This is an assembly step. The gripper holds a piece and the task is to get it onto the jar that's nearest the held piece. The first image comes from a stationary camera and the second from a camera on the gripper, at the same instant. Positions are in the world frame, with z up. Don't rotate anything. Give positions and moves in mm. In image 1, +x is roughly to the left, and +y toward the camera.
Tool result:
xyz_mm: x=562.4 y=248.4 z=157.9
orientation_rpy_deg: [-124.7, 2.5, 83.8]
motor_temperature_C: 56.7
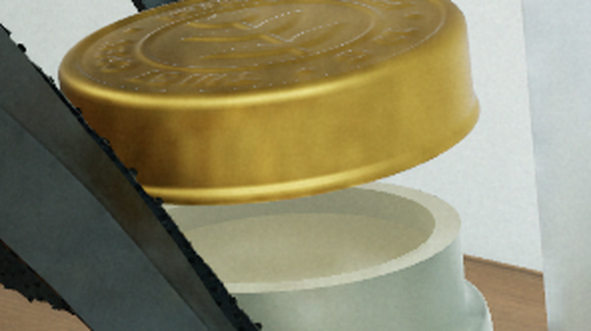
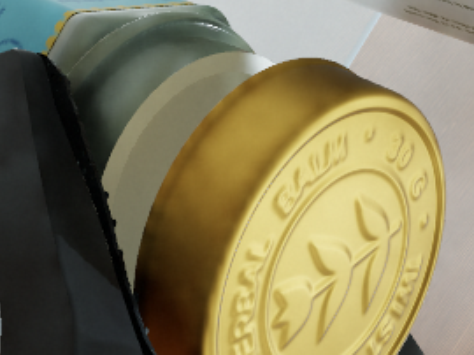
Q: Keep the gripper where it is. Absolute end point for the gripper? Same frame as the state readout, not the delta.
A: x=562.4 y=248.4 z=157.9
